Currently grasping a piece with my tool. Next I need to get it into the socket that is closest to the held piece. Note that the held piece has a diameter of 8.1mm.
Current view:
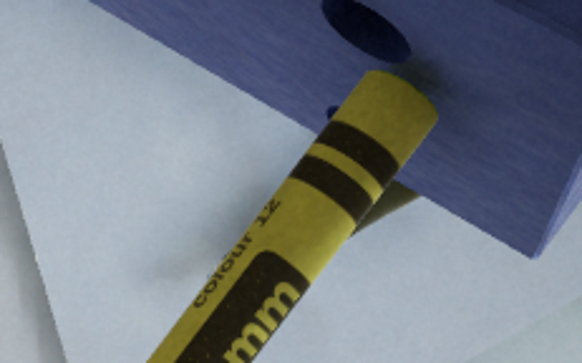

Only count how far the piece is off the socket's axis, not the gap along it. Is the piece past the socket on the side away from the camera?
Yes

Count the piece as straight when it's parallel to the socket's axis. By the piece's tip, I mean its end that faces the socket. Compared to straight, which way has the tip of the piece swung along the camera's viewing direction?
Toward the camera

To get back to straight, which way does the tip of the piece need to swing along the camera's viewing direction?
Away from the camera

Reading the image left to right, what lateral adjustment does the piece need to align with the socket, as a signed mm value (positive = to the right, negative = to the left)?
-6.4 mm

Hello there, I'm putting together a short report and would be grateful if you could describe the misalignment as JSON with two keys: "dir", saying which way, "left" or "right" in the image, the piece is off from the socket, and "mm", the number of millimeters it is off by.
{"dir": "right", "mm": 6.4}

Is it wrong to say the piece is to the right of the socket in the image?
No
